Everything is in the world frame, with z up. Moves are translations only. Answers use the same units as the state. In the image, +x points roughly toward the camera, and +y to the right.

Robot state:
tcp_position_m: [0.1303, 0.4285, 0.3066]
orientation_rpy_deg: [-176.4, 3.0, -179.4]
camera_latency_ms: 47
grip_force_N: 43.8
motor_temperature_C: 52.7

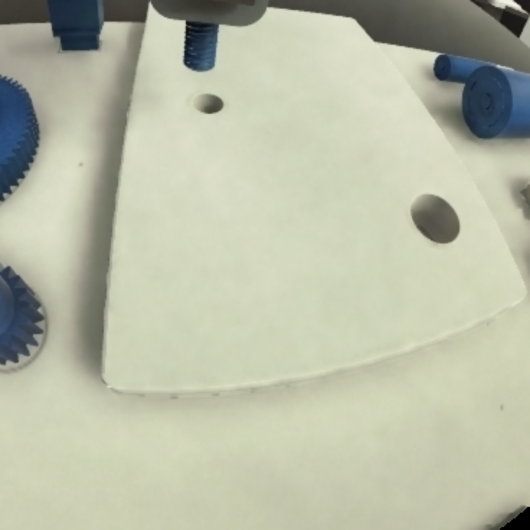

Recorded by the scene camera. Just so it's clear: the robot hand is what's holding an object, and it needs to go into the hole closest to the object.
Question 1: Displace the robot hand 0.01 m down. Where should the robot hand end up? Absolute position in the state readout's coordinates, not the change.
[0.1303, 0.4285, 0.2966]
